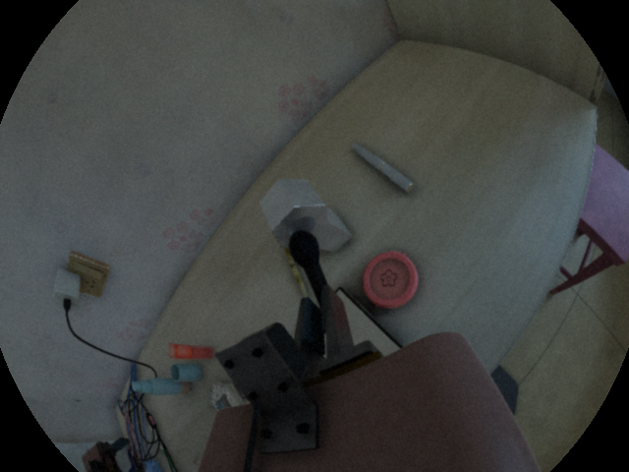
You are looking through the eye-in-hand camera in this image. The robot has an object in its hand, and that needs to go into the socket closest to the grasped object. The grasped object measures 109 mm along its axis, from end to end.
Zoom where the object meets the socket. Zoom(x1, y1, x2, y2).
zoom(250, 190, 370, 310)
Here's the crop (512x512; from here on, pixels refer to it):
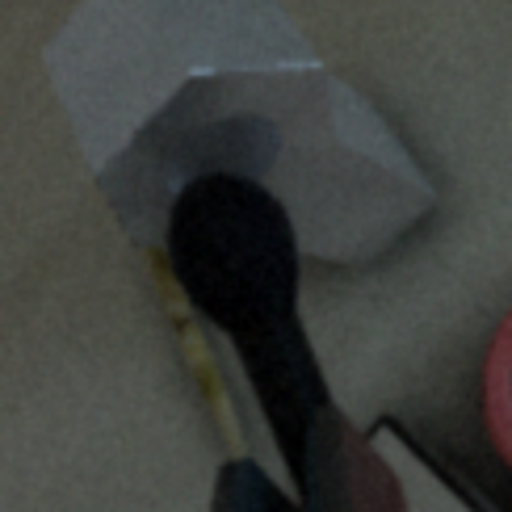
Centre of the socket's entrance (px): [225, 162]
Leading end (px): [205, 183]
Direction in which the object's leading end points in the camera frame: [-0.35, -0.78, 0.52]
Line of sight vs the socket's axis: 53.0°
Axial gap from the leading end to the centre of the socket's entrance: 2.7 mm
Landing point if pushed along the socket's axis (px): [200, 174]
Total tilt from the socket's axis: 5.5°
